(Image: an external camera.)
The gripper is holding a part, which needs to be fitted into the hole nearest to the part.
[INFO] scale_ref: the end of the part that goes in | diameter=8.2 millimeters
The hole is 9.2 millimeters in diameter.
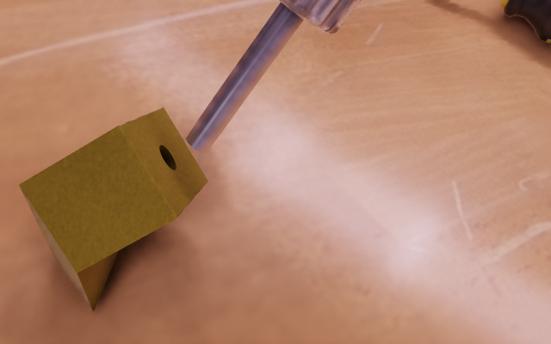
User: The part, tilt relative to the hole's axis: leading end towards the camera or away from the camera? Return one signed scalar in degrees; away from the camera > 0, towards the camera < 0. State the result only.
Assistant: 6

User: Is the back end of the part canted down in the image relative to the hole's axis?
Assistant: No

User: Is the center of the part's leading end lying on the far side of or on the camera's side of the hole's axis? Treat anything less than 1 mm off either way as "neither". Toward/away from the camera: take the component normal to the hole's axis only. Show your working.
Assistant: Leading end at x=196, y=145, hole at x=167, y=157
Gap along the axis ≈ 11.1 mm
Pushed straight in, it lands at x=167, y=161
Its miss has a component of 2.9 px towards the camera
Scale that way ≈ 1.03 px/mm
Offset = 2.9 / 1.03 = 2.8 mm
Answer: Camera's side

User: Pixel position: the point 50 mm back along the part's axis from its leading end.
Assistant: x=291, y=11

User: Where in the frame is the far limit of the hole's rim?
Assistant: x=171, y=155

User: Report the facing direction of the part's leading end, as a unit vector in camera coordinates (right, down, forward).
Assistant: [-0.58, 0.75, 0.30]

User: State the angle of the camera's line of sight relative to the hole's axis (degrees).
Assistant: 71 deg

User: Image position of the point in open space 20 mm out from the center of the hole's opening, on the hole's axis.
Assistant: x=220, y=127

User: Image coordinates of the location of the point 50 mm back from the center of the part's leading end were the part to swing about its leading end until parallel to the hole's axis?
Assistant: x=338, y=64

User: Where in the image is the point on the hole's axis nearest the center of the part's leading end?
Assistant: x=197, y=141

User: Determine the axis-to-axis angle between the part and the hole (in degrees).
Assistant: 24 deg
